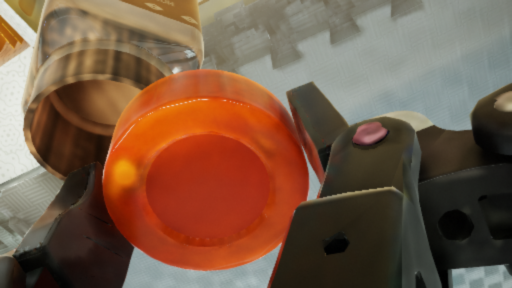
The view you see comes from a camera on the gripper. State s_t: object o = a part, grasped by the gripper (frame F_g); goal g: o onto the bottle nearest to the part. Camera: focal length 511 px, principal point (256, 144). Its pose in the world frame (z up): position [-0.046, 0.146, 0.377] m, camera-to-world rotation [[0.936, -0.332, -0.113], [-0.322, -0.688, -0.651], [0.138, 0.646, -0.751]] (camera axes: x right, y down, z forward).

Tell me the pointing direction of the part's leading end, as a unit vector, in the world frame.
[-0.03, -0.24, -0.97]
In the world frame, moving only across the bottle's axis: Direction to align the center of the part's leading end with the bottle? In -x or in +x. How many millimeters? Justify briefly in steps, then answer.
Move right ≈ -24.5 mm, along [0.89, -0.45, 0.00]
Move away from the camera ≈ 2.8 mm, along [-0.45, -0.89, 0.00]
x: -24.5 × 0.89 + 2.8 × -0.45 = -23.1 mm
So: -x, 23.1 mm
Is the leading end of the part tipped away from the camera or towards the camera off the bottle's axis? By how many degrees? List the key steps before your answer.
If it were straight, the part would be seen about 42° from end-on
It's seen about 28° from end-on
Its tail end leans 42 - 28 = 14° towards the camera, so its leading end points away from the camera
So: away, 14°
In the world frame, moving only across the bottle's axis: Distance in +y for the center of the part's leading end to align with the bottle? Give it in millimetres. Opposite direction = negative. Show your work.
Move right ≈ -24.5 mm, along [0.89, -0.45, 0.00]
Move away from the camera ≈ 2.8 mm, along [-0.45, -0.89, 0.00]
y: -24.5 × -0.45 + 2.8 × -0.89 = 8.5 mm
So: 8.5
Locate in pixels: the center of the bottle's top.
(104, 138)
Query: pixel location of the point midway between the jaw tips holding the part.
(208, 159)
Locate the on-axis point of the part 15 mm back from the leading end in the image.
(207, 191)
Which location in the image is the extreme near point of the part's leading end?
(215, 68)
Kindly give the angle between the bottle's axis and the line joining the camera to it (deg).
40°
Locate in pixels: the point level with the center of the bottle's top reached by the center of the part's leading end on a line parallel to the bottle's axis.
(205, 131)
